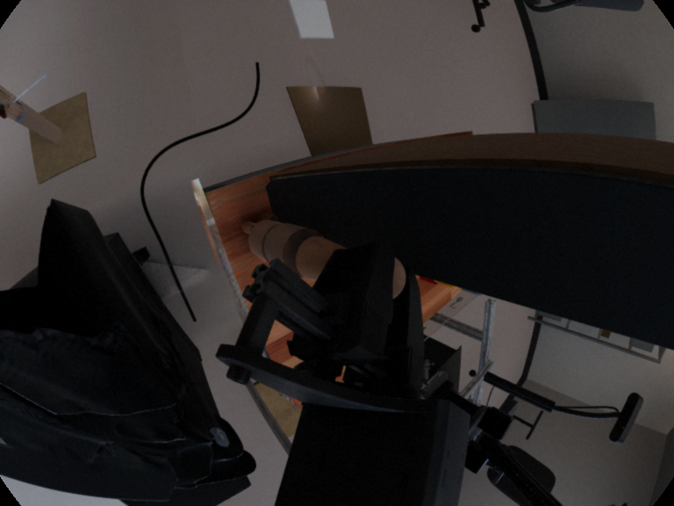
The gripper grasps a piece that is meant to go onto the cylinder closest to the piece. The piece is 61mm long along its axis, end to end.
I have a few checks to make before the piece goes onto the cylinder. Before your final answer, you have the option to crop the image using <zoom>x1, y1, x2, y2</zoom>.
<zoom>240, 160, 410, 330</zoom>
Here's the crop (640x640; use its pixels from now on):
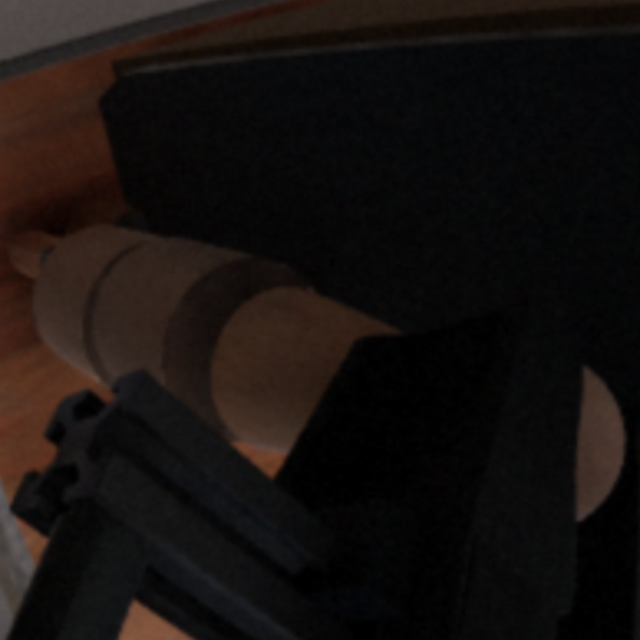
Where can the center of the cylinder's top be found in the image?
(247, 351)
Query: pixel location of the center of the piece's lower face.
(281, 368)
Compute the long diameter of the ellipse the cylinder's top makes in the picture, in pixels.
188 px
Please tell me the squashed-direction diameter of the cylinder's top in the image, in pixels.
162 px
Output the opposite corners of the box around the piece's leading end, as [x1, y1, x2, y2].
[209, 286, 347, 448]
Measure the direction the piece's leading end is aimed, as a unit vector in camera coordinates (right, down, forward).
[-0.61, -0.14, 0.78]
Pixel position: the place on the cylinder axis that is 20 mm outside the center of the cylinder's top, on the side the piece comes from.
(316, 379)
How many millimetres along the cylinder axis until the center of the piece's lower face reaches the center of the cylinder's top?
6.8 mm
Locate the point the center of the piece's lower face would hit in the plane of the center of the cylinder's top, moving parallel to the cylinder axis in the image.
(259, 359)
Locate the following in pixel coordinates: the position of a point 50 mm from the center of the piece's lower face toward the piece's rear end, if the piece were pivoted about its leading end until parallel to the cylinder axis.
(508, 462)
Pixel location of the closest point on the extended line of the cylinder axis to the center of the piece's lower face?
(269, 360)
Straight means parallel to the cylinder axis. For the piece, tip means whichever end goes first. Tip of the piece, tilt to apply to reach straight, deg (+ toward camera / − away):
-2°
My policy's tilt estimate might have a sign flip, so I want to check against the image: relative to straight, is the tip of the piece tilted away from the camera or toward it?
The tip is tilted toward the camera.
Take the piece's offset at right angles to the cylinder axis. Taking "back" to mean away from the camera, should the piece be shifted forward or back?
forward
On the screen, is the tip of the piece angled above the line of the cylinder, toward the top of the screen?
No
